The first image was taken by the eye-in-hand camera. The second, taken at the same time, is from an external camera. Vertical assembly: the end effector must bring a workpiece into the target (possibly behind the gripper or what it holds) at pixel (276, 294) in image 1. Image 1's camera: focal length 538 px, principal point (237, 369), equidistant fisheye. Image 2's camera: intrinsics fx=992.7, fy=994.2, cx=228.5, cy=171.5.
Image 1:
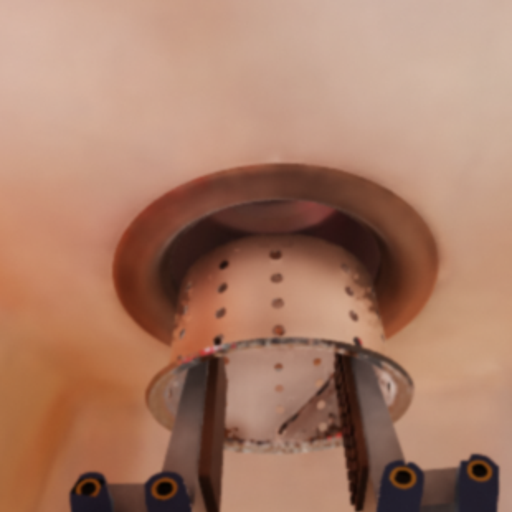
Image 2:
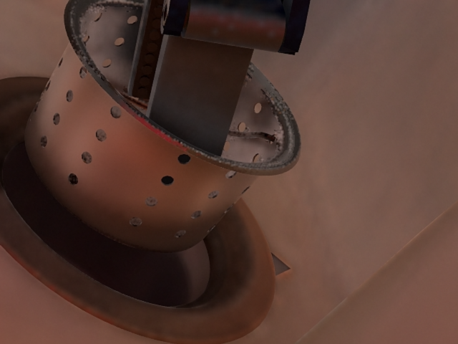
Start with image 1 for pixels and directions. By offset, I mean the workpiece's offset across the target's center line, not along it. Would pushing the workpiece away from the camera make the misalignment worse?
No
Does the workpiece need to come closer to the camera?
No.
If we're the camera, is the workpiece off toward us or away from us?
toward us
